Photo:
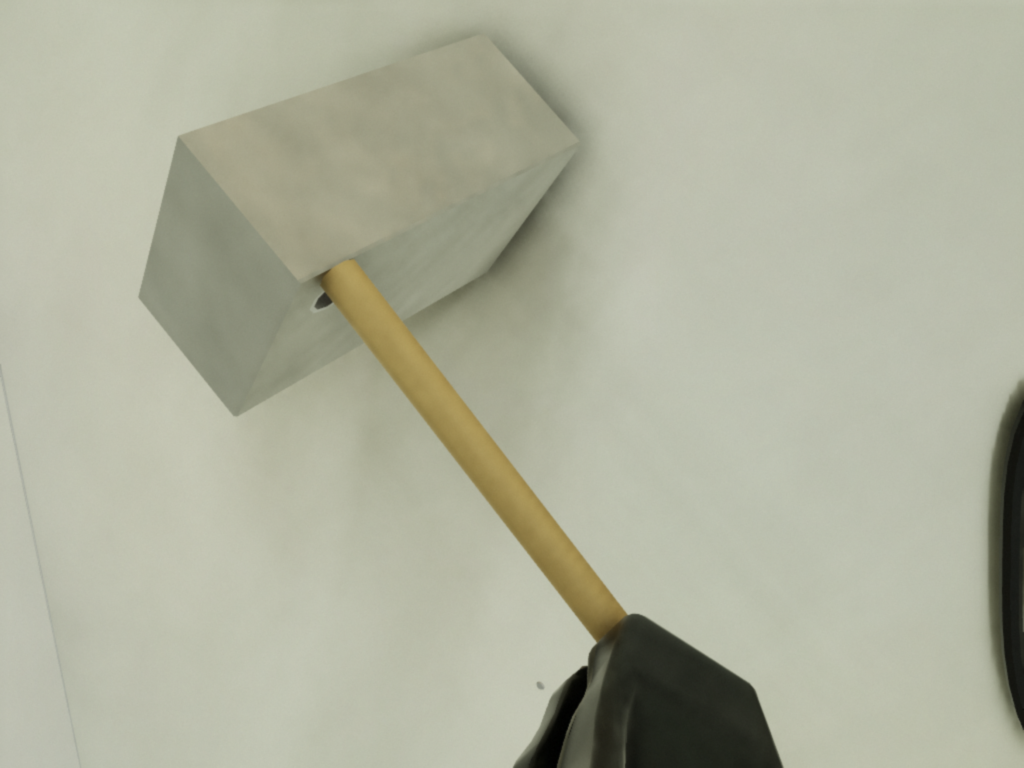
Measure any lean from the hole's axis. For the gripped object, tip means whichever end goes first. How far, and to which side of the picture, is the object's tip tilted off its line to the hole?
2° to the right

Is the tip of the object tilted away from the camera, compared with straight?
Yes

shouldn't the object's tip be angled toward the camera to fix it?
yes

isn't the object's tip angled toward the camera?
no

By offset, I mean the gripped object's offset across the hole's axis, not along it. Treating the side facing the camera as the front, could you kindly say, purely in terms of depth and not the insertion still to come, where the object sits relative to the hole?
In front of it

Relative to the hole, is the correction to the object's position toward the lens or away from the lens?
Away from the lens

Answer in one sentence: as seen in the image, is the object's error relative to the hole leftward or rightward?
Its error is rightward.

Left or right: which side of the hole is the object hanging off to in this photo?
right

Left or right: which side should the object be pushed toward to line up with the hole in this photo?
left
